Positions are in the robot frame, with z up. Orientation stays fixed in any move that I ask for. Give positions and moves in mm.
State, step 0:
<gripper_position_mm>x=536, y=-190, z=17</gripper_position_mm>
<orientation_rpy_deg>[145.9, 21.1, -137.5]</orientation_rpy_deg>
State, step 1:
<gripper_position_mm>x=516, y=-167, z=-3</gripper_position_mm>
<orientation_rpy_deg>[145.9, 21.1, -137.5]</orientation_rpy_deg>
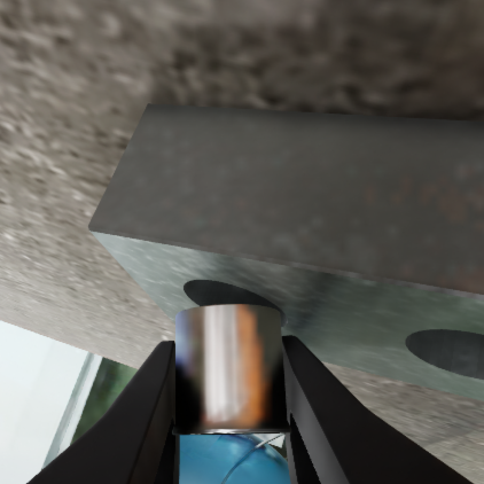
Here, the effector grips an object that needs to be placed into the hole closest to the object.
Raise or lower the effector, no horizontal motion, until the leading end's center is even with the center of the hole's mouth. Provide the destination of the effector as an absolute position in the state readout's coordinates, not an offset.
x=516, y=-167, z=-7
